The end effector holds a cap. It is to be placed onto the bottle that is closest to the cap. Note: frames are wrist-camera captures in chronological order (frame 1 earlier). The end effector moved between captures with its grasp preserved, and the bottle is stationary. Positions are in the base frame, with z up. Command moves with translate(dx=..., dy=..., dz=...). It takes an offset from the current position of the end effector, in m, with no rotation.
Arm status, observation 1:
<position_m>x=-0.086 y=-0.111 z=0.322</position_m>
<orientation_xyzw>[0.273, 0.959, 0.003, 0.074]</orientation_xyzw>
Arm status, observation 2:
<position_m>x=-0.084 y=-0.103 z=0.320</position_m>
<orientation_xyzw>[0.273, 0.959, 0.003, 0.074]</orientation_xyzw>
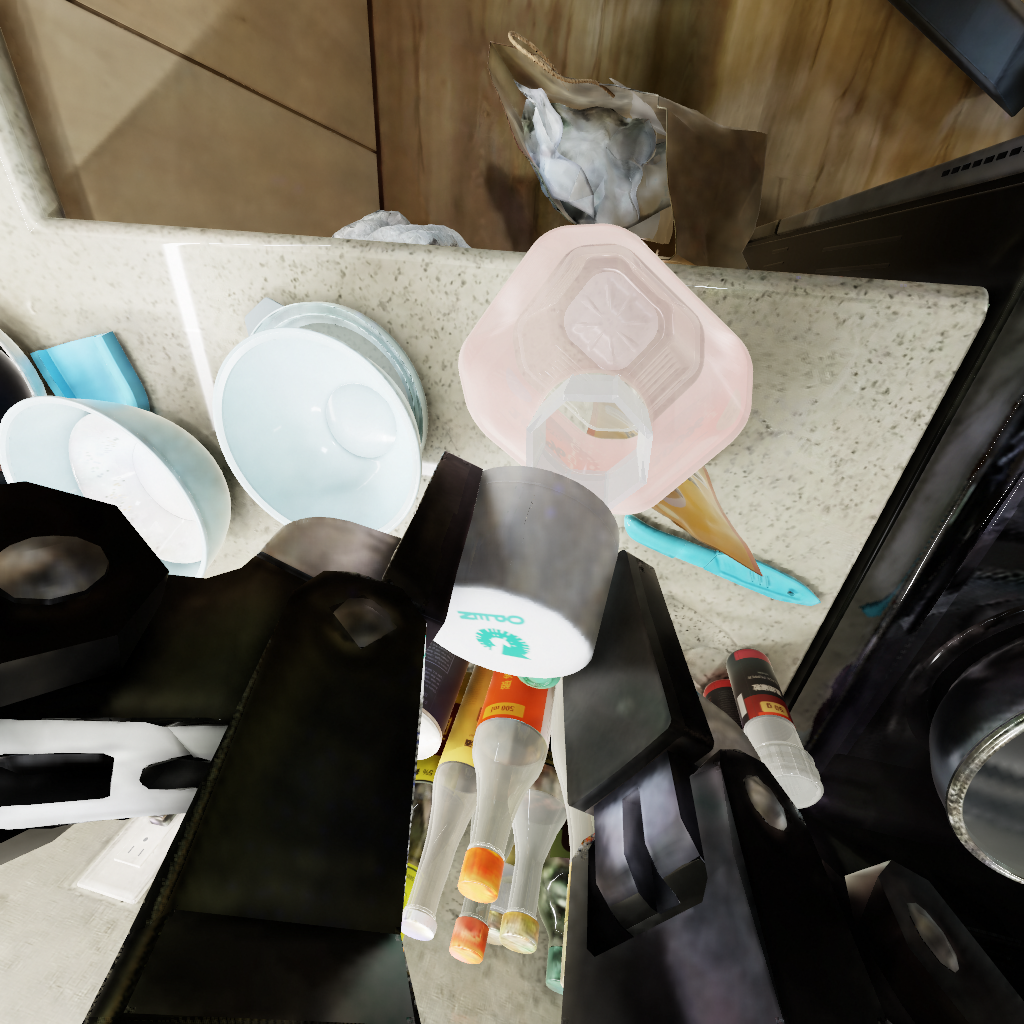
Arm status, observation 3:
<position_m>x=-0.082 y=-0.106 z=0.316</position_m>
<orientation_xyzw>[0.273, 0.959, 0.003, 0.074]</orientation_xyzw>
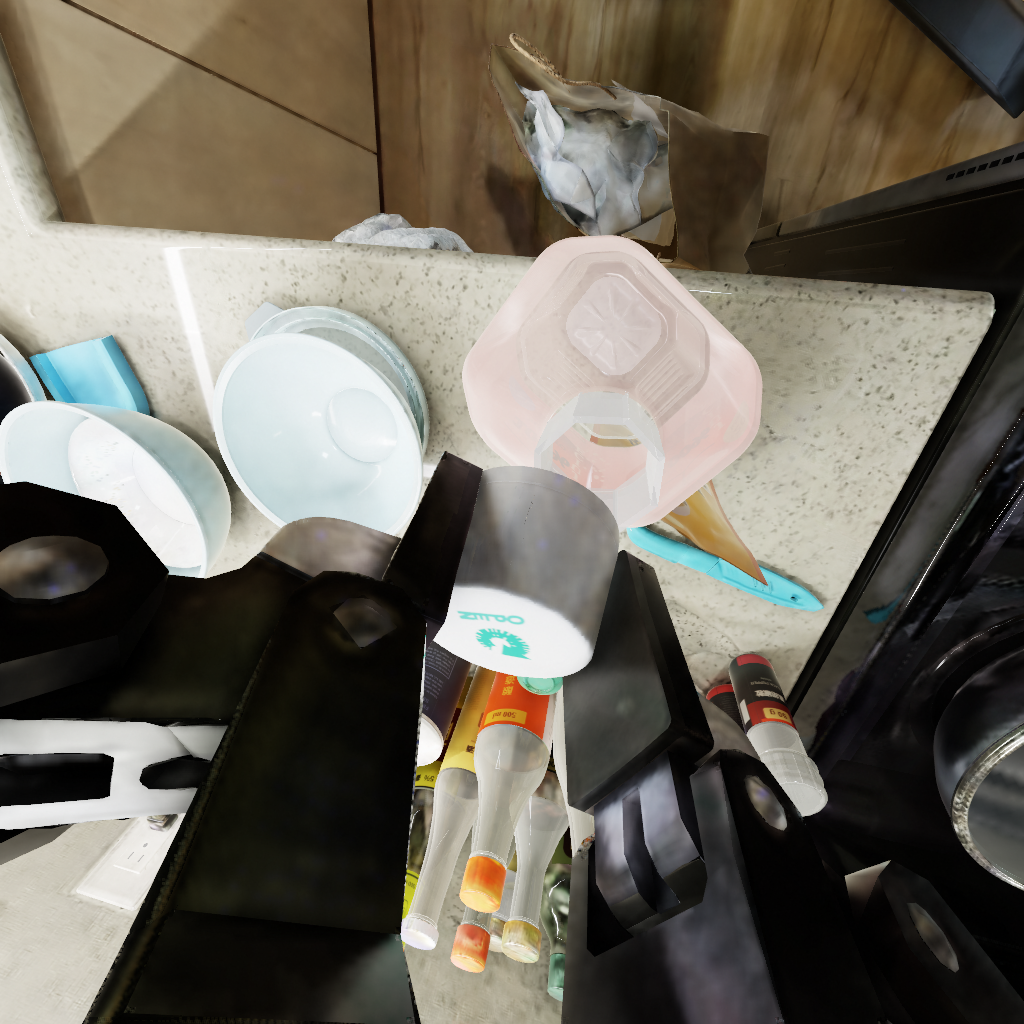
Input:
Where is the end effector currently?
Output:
x=-0.082 y=-0.106 z=0.316
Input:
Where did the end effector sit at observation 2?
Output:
x=-0.084 y=-0.103 z=0.320
